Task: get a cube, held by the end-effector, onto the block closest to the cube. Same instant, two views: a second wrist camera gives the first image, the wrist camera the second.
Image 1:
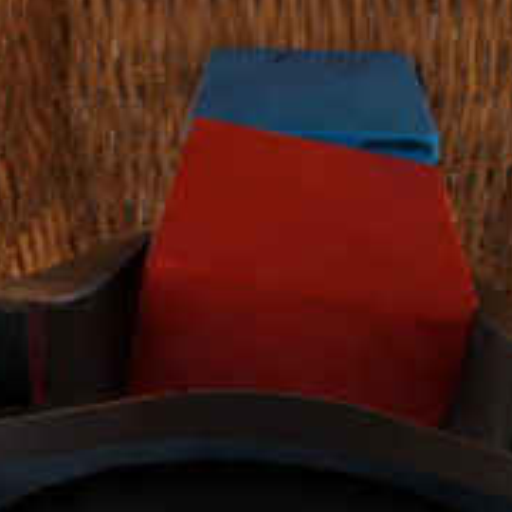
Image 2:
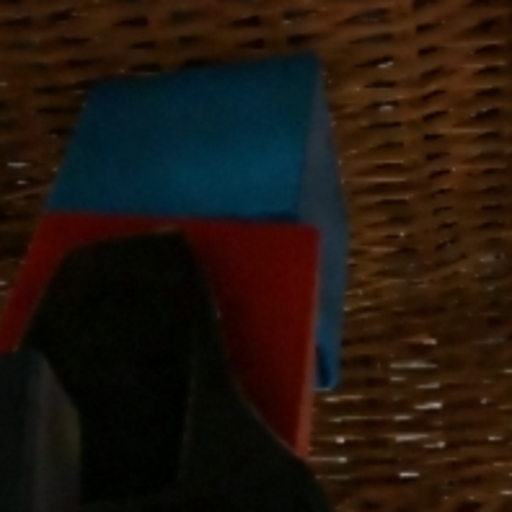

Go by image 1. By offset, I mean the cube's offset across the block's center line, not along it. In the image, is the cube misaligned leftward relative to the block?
Yes
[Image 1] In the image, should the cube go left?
No
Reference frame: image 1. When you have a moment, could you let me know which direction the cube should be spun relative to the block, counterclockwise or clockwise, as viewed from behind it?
Counterclockwise
